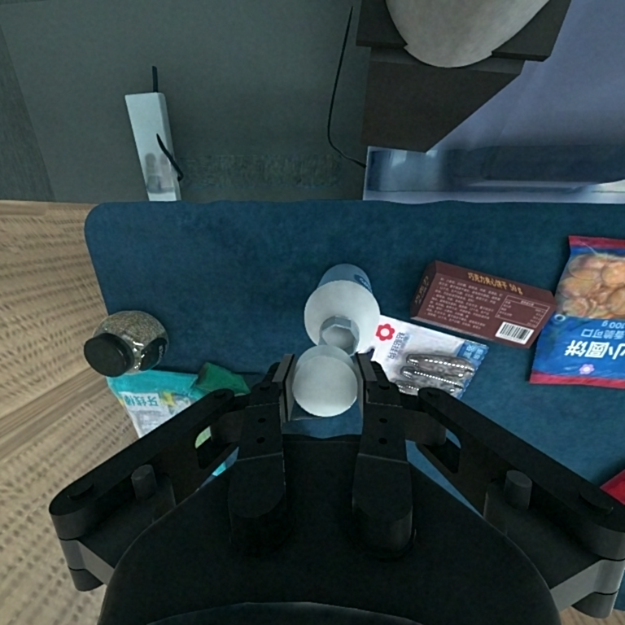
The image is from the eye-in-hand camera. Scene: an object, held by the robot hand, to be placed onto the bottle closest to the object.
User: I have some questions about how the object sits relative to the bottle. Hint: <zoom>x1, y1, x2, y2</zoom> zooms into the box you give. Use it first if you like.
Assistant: <zoom>270, 300, 400, 430</zoom>
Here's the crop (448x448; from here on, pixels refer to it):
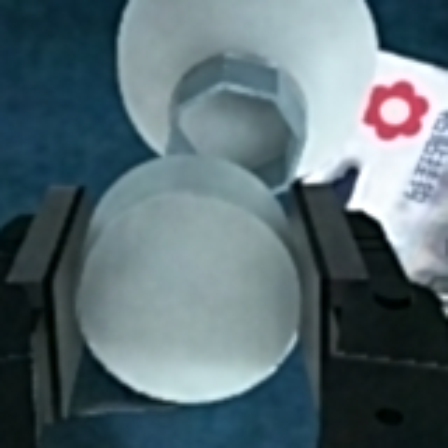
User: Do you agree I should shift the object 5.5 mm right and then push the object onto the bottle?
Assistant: Not yet. Tilt the object's rear end 5° left and 11° away from the camera, pivoting on its leading end. Then make that move, and slide it straight on.
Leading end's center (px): (189, 253)
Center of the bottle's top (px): (233, 147)
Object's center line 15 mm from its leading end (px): (189, 295)
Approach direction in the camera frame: [0.15, -0.36, 0.92]
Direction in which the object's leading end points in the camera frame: [0.05, -0.19, 0.98]
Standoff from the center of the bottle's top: 38.7 mm
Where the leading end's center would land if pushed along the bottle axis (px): (207, 147)
